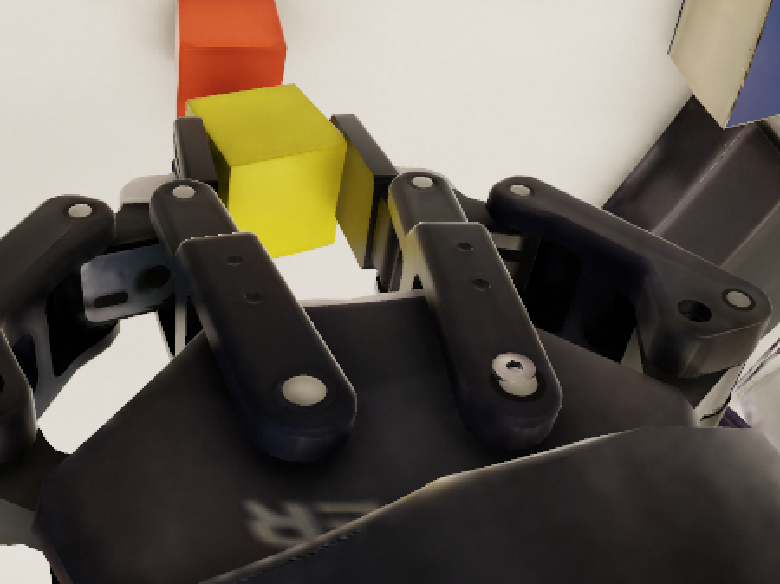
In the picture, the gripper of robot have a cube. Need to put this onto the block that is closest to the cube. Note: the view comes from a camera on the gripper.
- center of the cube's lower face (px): (238, 141)
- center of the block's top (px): (230, 89)
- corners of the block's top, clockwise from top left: (179, 46), (288, 46), (276, 128), (176, 128)
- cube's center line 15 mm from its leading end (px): (261, 173)
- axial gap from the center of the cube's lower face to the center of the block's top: 21.3 mm
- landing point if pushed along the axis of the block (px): (231, 89)
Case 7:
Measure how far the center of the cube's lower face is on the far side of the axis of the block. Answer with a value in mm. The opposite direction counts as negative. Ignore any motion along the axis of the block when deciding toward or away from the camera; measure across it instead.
0.1
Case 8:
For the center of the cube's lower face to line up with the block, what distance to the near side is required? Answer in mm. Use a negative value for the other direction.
0.1
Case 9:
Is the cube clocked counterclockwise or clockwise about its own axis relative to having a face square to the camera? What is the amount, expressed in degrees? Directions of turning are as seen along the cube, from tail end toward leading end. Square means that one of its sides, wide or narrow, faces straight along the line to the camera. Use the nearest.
31° clockwise
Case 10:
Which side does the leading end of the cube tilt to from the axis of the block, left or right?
left
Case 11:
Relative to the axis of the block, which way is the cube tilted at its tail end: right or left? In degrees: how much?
17° right
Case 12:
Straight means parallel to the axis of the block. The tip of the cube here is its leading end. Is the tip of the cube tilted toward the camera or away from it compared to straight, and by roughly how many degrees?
Away from the camera, 7°
